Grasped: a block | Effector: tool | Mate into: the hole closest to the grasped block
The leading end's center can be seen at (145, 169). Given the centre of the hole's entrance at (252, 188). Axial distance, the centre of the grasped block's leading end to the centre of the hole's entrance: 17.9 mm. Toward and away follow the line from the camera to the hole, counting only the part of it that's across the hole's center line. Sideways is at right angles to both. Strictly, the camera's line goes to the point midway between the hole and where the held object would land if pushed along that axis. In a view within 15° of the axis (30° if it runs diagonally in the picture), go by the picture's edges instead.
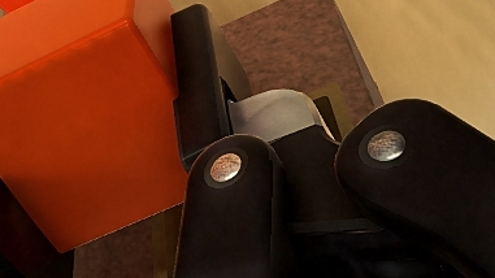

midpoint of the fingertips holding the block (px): (120, 84)
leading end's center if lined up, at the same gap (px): (211, 125)
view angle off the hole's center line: 45°
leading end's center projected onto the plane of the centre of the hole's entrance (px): (190, 229)
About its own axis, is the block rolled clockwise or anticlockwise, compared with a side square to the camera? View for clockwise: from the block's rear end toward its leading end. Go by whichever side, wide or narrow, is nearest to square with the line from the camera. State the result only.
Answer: clockwise
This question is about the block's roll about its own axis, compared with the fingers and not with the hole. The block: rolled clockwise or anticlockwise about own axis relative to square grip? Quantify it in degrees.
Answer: 1° anticlockwise
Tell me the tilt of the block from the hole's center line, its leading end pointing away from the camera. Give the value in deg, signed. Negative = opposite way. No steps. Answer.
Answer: -9
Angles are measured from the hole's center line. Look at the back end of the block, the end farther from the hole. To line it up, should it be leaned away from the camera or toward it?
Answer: Toward it
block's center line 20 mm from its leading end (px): (86, 82)
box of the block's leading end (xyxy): [55, 90, 233, 259]
